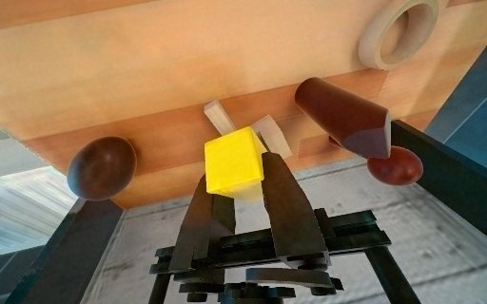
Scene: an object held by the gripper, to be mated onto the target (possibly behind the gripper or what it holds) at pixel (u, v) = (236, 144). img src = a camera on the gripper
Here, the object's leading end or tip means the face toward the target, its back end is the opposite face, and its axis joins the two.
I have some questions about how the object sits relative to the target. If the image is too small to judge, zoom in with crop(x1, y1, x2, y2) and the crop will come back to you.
crop(160, 70, 340, 250)
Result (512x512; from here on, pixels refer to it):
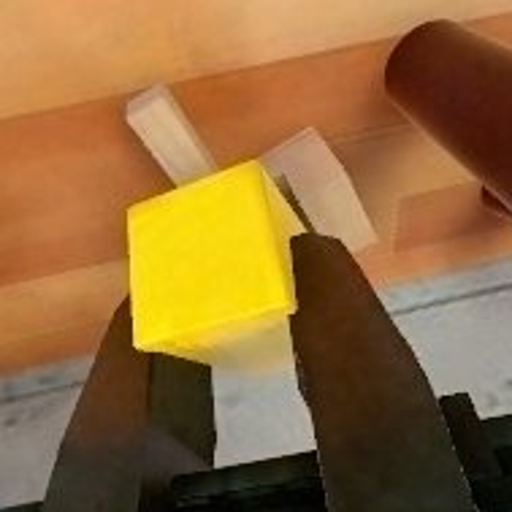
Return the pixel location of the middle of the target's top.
(217, 210)
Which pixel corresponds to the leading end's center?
(244, 236)
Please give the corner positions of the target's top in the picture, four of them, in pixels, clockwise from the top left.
(124, 120), (165, 96), (283, 274), (252, 289)
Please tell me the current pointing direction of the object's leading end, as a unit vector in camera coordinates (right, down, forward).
[-0.15, -0.88, 0.45]
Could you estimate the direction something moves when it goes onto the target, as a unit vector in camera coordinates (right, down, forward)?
[-0.17, -0.62, 0.77]
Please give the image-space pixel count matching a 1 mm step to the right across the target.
3.6
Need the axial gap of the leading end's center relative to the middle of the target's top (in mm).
13.5 mm
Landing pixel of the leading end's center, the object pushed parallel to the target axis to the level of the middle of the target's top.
(235, 205)
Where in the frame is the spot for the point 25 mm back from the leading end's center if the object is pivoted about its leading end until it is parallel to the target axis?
(265, 311)
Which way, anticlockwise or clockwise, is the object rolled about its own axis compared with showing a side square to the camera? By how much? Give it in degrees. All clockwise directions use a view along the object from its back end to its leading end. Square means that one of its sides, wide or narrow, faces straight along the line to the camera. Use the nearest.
Anticlockwise, 18 degrees
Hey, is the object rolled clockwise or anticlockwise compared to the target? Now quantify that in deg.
0 degrees
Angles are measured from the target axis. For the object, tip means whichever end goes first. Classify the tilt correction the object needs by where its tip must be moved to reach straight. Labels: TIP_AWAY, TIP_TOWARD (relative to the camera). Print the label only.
TIP_AWAY
